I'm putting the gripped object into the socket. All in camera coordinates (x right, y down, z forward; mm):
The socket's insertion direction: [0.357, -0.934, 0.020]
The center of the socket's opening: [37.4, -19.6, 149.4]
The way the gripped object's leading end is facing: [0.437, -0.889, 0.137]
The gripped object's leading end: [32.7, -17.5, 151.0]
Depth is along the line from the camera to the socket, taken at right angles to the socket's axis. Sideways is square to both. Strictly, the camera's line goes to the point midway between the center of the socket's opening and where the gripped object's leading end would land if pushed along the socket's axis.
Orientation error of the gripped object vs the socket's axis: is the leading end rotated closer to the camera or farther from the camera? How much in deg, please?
8° farther
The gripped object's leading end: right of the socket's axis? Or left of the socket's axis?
Left
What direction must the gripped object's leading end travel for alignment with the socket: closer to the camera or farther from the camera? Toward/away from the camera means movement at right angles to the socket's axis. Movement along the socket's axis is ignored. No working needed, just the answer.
Closer
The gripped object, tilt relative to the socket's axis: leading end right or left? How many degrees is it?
4° right
